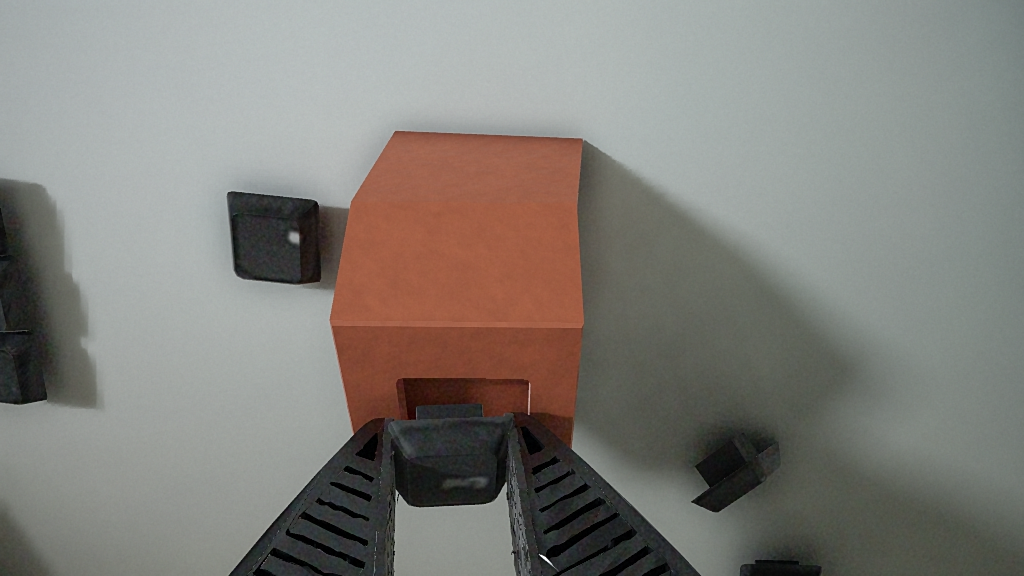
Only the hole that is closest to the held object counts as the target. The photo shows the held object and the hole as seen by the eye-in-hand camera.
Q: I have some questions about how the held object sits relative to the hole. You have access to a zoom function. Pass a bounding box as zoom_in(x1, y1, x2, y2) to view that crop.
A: zoom_in(280, 246, 610, 576)
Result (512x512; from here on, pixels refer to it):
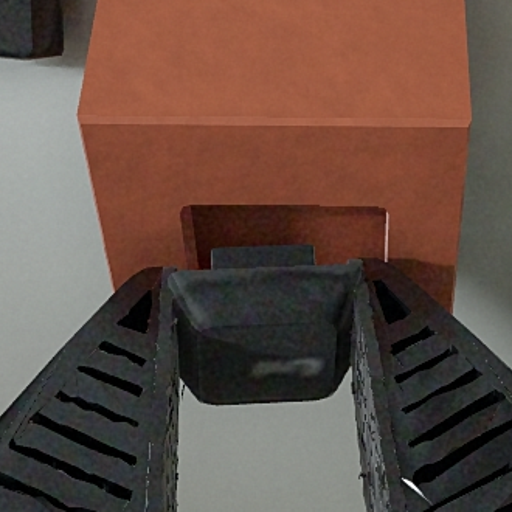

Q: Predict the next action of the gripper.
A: Tilt the held object's rear end 5.4° left, pivoting on its leading end. Twist it 2.8° counterclockwise, as seen from its rear end. Shift the held object 2.4 mm right. Then slide it straight in.

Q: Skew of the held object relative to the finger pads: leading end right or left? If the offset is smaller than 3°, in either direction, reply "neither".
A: neither

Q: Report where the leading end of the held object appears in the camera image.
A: (262, 276)

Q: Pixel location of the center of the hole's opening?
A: (286, 266)

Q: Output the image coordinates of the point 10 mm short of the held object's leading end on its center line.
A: (266, 363)

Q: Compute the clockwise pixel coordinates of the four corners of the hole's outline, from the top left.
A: (178, 204), (388, 206), (384, 322), (194, 320)

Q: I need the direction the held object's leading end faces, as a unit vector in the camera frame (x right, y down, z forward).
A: [-0.09, -0.72, 0.68]

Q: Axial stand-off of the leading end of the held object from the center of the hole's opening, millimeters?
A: 1.4 mm

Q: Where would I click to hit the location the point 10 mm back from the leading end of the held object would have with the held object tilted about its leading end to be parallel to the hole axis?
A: (256, 364)

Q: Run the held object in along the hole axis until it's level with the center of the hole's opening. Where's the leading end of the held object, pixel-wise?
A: (263, 264)
